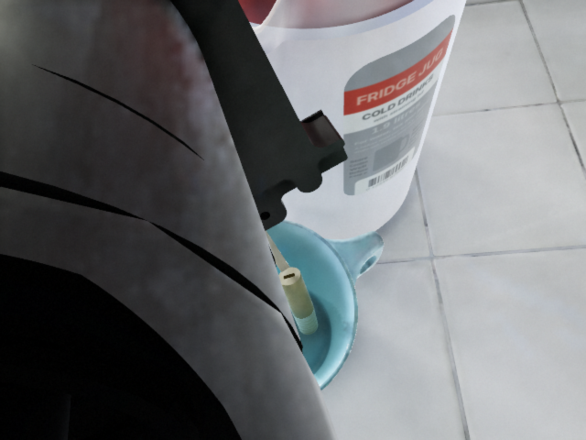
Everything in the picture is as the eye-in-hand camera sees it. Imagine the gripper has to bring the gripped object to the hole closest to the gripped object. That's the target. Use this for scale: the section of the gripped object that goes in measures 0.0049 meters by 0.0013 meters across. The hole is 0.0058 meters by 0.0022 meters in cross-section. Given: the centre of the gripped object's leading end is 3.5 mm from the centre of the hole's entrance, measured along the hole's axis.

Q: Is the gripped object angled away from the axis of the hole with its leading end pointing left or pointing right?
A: Right
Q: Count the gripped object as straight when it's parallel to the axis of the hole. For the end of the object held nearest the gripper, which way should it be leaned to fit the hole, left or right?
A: right
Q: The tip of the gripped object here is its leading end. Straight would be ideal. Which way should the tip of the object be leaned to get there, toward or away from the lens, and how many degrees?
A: Away from the lens, 11.4°
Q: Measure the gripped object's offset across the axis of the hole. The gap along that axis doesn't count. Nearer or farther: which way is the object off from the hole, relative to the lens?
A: Farther
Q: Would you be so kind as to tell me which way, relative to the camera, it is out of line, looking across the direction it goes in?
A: Away from the camera
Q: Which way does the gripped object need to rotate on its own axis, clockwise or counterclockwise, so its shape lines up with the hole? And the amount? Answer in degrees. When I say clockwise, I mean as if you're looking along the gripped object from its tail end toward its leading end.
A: Unclear from this view: probably between 39.0° clockwise and 6.0° clockwise. I'd look again from closer, or from another side.
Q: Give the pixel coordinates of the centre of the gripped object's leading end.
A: (285, 269)
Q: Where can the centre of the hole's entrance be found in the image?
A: (289, 276)
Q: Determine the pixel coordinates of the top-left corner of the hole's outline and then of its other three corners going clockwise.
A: (283, 276), (294, 272), (295, 276), (283, 279)
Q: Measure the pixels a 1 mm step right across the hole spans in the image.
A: 2.0
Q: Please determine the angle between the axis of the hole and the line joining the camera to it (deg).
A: 44.8°
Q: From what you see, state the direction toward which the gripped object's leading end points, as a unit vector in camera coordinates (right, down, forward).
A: [0.46, 0.76, 0.46]
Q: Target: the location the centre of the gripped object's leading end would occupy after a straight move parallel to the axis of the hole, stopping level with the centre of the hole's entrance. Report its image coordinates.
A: (287, 273)
